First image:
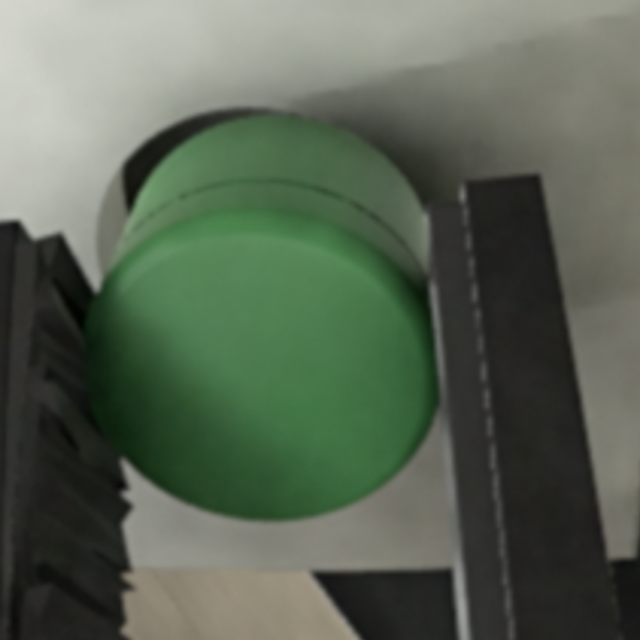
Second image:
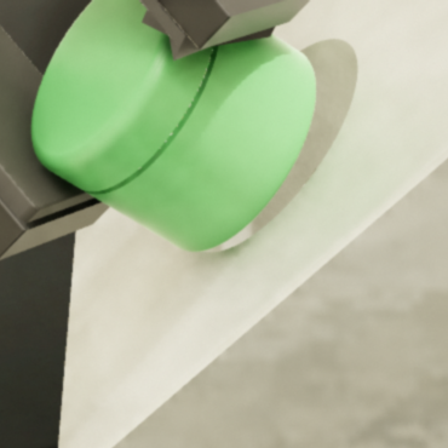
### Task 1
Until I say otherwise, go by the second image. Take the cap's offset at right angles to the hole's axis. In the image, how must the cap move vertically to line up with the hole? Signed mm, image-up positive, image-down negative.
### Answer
+3.2 mm
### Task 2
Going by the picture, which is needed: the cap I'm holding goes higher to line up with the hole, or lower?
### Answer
higher
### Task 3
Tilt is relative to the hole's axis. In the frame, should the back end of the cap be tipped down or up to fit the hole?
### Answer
up
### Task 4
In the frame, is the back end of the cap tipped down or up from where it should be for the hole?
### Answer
down
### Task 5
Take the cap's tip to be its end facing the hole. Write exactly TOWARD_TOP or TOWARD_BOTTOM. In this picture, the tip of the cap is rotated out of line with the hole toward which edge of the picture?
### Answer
TOWARD_TOP
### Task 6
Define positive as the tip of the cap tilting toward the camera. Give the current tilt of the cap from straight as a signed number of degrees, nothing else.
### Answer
-5
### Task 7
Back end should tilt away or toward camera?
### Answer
away
